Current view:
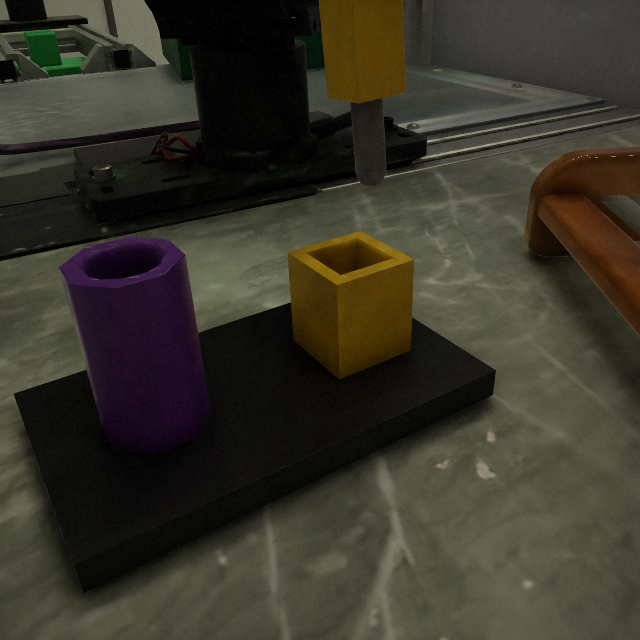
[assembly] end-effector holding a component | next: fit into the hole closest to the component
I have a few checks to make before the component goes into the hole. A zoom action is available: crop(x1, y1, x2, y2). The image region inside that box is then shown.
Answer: crop(180, 30, 460, 310)
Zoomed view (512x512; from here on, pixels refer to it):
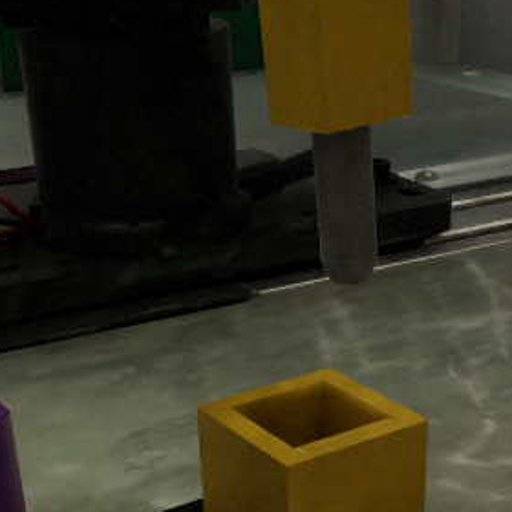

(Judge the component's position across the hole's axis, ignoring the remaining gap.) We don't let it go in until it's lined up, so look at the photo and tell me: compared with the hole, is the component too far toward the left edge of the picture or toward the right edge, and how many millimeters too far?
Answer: Toward the right edge, 6.2 mm

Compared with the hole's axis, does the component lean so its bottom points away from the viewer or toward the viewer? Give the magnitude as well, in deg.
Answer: Toward, 1°

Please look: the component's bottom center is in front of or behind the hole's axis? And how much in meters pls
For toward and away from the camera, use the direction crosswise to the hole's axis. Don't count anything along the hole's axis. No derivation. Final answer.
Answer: In front, 0.0024 m

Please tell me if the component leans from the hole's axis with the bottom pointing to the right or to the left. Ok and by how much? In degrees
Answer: Right, 4°
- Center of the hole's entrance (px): [309, 412]
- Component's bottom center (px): [350, 279]
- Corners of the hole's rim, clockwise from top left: [234, 407], [323, 381], [386, 416], [294, 445]
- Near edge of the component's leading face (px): [351, 287]
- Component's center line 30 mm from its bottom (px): [336, 55]
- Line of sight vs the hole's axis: 65°
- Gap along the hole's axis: 0.0217 m
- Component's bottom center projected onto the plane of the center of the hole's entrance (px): [350, 417]
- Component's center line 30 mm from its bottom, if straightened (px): [351, 55]
